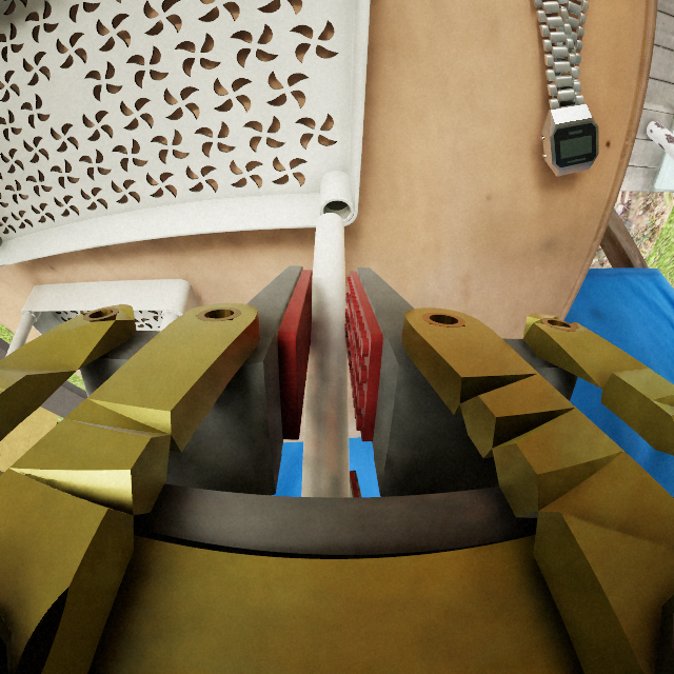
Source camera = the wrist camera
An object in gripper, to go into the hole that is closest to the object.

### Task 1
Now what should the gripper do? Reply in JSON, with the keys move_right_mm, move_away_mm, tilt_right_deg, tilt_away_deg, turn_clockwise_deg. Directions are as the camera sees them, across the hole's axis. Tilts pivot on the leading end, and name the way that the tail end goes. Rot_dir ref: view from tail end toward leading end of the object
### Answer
{"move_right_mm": 3.2, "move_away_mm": -0.2, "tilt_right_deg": 1, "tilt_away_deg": 5, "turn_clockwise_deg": 0}
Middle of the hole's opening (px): (337, 211)
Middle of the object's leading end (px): (330, 223)
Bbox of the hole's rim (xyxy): [323, 201, 350, 221]
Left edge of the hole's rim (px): (323, 211)
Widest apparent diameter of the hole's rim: 27 px
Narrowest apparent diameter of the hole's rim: 20 px
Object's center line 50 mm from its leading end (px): (328, 307)
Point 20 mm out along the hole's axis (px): (337, 240)
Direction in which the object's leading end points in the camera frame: [0.00, -0.81, 0.59]
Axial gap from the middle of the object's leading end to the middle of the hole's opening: 9 mm
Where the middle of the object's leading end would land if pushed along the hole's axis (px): (330, 212)
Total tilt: 4.9°
